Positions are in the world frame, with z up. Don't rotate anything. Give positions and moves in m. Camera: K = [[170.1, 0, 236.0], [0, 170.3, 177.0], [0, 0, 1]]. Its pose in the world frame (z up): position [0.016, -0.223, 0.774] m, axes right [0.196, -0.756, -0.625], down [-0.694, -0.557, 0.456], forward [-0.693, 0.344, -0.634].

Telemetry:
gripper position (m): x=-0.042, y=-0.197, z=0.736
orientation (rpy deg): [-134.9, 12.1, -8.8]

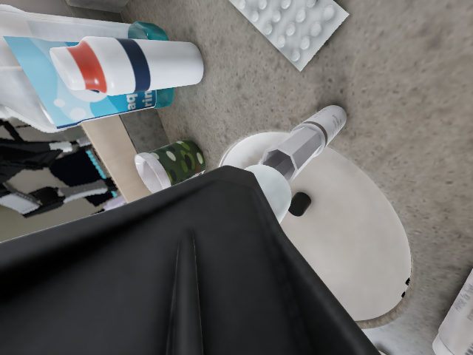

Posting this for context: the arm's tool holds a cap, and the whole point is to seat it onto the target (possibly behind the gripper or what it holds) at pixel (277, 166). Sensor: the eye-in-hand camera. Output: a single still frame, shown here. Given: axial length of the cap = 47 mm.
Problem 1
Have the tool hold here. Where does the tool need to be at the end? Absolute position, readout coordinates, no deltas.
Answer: x=-0.042, y=-0.197, z=0.736
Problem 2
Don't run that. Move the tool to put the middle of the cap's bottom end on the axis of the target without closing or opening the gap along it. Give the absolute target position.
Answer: x=-0.041, y=-0.192, z=0.736
